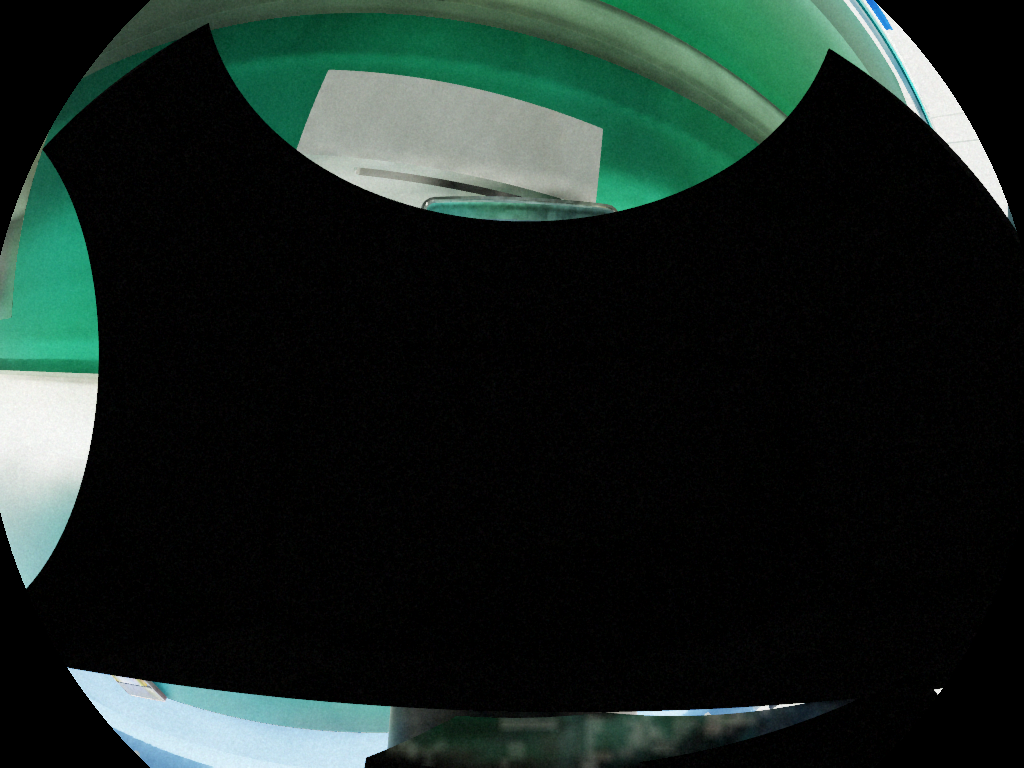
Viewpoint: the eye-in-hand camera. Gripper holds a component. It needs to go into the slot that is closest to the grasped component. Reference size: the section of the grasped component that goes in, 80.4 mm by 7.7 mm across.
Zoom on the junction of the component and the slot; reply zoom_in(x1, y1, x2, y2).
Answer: zoom_in(270, 0, 770, 500)
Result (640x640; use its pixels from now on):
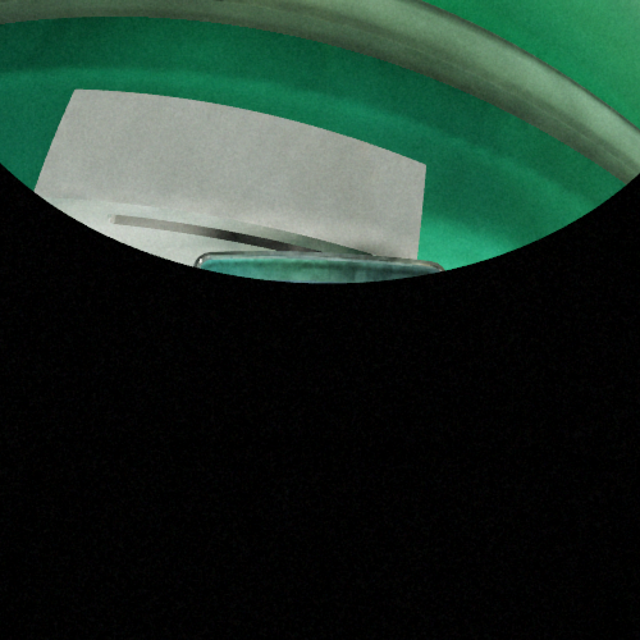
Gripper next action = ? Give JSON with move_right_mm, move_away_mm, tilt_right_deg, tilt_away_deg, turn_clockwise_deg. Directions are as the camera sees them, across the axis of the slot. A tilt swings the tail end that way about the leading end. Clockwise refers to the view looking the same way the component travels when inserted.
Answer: {"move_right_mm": -31.4, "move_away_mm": 9.0, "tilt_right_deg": -7, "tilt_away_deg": 0, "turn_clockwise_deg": 16}
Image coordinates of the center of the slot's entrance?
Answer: [226, 235]
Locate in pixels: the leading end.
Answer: [321, 255]
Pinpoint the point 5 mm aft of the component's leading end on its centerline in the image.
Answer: [321, 269]
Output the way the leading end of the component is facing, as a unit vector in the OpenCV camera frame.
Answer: [0.04, -0.99, -0.13]
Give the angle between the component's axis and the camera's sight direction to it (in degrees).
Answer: 68
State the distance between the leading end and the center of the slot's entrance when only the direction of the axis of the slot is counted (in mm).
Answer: 5
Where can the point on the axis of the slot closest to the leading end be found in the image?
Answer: [223, 249]
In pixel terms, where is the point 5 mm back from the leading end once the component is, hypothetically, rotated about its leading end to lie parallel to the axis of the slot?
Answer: [319, 269]
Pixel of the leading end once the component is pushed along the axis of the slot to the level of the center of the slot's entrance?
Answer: [324, 240]
